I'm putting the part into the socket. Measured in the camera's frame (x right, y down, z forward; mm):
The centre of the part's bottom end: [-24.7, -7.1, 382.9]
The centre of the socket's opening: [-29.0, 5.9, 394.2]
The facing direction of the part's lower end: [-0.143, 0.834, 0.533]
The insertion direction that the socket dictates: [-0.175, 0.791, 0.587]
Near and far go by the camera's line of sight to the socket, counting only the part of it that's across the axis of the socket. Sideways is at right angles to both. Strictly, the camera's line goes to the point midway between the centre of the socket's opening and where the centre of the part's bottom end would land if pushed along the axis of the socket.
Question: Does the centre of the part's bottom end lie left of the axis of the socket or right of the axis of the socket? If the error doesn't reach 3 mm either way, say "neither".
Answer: neither

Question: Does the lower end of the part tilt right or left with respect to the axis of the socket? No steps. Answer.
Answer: Right

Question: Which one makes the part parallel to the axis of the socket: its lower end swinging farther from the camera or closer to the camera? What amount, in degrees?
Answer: 4 degrees farther

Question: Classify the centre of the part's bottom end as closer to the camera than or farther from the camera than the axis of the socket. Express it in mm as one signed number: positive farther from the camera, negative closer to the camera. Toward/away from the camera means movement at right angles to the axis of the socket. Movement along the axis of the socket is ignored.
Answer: -1.3
